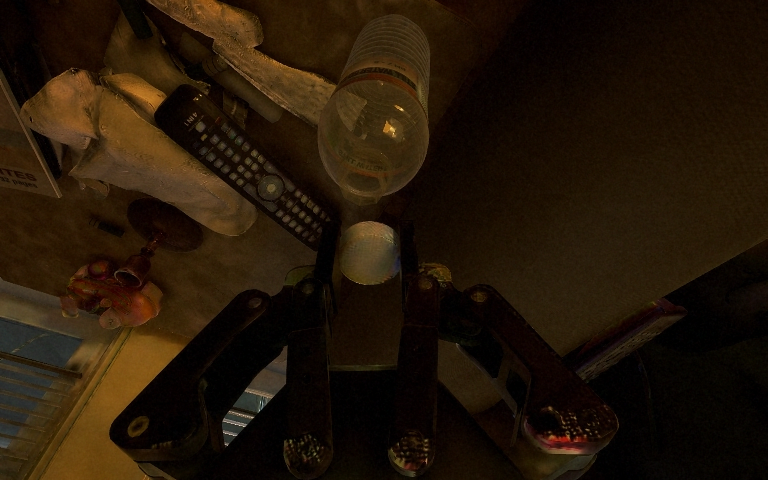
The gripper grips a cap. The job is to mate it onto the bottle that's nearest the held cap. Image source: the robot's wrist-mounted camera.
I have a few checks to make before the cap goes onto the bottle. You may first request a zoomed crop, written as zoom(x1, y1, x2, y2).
zoom(290, 140, 440, 290)
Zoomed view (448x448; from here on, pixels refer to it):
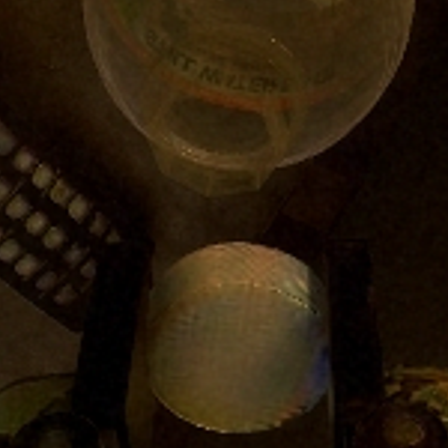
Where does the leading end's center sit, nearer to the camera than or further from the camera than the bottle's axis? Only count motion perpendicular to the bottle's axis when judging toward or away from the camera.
further
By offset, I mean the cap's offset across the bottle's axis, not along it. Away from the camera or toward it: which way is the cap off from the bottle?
away
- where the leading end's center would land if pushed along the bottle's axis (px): (264, 180)
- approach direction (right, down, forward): [0.10, -0.70, 0.71]
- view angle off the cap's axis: 37°
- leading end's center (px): (239, 321)
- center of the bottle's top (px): (214, 143)
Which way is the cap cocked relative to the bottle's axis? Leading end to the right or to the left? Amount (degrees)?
left, 5°
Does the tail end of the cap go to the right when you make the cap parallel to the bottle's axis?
no
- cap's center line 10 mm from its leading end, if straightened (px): (231, 369)
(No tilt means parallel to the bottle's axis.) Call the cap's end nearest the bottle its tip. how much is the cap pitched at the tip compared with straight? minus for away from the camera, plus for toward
-9°
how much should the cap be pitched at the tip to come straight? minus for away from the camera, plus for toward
+9°
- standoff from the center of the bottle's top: 34 mm
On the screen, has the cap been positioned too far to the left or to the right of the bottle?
It has been positioned too far to the right.
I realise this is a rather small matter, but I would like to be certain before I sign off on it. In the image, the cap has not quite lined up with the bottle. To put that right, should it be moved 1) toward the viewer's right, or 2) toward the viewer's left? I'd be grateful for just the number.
2
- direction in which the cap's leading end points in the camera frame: [-0.01, -0.59, 0.81]
